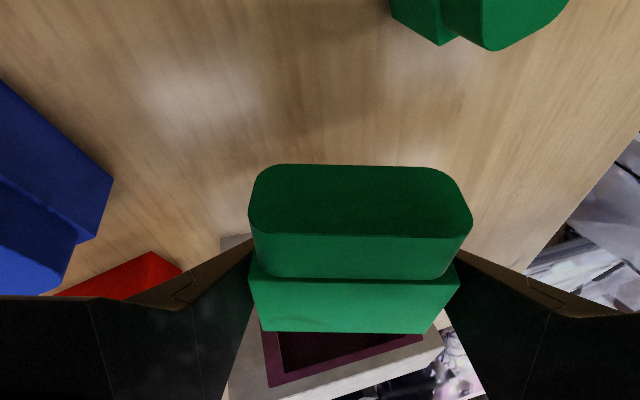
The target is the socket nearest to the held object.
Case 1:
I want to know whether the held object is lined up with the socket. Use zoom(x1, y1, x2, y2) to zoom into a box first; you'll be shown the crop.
zoom(170, 60, 510, 400)
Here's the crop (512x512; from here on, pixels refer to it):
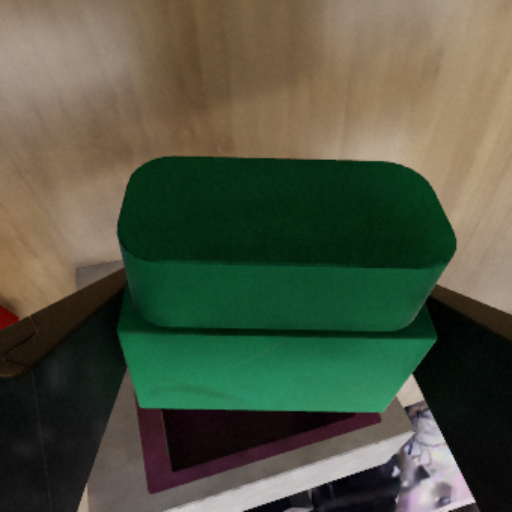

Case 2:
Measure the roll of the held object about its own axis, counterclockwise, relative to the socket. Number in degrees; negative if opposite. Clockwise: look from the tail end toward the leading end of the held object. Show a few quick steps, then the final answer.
Across its leading end, its midline runs from [146, 350] to [371, 355]
Matched to the socket, that would run from [146, 382] to [360, 326]
So it's rolled about 16° clockwise
Final answer: -16

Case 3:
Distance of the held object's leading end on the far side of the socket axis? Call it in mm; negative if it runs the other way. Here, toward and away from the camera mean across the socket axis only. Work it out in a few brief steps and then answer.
Leading end at [259, 353], socket at [252, 393]
Gap along the axis ≈ 44.9 mm
Pushed straight in, it lands at [249, 413]
Its miss has a component of 20.1 px toward the camera
Scale that way ≈ 2.81 px/mm
Offset = 20.1 / 2.81 = 7.2 mm
Final answer: -7.2
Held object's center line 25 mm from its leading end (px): [267, 303]
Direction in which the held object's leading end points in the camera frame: [-0.02, 0.71, 0.71]
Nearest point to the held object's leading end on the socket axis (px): [263, 330]
